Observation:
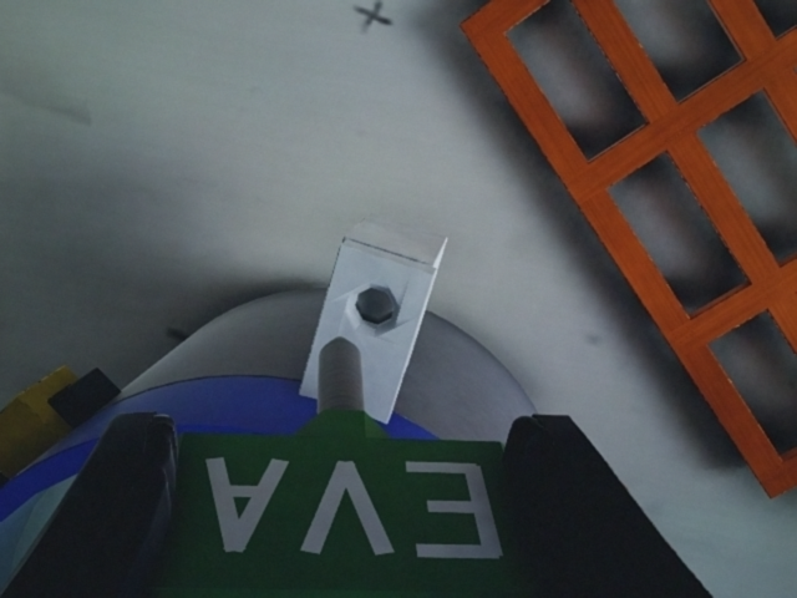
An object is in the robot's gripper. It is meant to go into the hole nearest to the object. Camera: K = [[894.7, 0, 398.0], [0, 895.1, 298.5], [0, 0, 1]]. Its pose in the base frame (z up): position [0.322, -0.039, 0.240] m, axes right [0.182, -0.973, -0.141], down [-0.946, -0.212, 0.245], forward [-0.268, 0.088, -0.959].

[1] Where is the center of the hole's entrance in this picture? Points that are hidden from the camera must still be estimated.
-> [371, 310]
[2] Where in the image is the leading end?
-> [339, 342]
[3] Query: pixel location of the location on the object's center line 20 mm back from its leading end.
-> [341, 416]
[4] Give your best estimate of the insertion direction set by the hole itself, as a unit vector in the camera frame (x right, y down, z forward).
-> [0.14, -0.24, 0.96]
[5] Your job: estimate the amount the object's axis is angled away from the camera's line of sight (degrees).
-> 28
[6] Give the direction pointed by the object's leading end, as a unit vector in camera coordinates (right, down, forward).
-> [-0.07, -0.42, 0.91]
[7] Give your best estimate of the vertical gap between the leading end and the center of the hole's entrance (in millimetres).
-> 35.2
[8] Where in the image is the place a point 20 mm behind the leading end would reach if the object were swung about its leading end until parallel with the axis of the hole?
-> [306, 389]
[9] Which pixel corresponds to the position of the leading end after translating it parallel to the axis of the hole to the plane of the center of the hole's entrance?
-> [379, 286]
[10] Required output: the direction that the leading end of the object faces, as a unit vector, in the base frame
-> [0.14, 0.23, -0.96]
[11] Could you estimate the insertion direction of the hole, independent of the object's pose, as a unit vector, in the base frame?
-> [0.00, 0.00, -1.00]
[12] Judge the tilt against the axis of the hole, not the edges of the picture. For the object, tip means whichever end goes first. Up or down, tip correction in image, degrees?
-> Down 10°
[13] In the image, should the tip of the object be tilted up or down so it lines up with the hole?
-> down
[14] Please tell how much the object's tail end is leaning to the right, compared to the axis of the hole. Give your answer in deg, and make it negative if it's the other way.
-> +12
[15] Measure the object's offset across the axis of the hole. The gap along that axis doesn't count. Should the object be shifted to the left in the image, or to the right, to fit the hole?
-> It should be shifted to the left.
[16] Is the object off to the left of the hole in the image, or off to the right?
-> It's off to the right.
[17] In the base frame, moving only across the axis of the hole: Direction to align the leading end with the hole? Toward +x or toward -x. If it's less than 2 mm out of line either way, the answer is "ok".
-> -x
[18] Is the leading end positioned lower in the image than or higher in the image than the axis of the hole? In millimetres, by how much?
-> 4.6 mm higher
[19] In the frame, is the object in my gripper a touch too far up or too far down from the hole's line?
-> up
